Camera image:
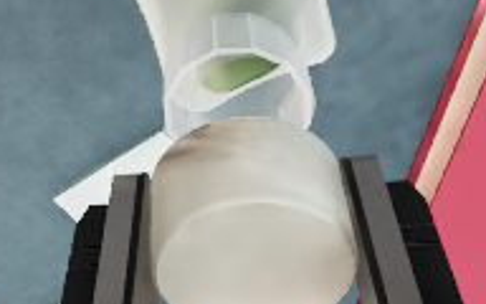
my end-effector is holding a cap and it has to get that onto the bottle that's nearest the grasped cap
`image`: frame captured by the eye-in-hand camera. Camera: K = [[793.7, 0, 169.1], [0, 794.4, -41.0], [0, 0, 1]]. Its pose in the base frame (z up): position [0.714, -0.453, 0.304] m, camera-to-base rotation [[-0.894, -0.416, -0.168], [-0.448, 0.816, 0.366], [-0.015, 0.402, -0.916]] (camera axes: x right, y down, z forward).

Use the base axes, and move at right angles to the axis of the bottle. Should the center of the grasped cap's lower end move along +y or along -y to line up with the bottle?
-y

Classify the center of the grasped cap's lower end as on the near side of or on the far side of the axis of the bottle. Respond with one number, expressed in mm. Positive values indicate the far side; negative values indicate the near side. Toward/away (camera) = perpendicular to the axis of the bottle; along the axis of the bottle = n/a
6.5

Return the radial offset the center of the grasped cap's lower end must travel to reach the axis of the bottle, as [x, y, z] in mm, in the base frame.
[3.5, -5.5, 0.0]

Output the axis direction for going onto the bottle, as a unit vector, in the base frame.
[0.00, 0.00, -1.00]

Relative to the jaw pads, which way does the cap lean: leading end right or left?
left

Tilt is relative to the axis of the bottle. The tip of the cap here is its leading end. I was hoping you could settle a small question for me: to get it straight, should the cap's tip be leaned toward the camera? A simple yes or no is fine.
No

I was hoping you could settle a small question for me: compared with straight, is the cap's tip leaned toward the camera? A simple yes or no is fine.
Yes

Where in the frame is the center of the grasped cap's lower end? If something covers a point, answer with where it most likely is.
(245, 189)

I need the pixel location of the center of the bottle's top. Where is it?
(237, 111)

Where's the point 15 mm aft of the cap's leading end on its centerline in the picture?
(252, 250)

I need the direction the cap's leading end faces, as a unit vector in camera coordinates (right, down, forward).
[0.00, -0.50, 0.86]

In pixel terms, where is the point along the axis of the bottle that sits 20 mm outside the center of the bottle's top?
(244, 170)

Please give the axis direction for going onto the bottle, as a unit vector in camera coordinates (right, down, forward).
[0.02, -0.40, 0.92]

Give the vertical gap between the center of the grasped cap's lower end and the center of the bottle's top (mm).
17.9

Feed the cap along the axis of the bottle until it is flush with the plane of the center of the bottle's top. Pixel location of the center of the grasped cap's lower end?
(239, 135)

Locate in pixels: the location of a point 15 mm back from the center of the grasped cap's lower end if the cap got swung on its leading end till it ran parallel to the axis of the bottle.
(251, 243)
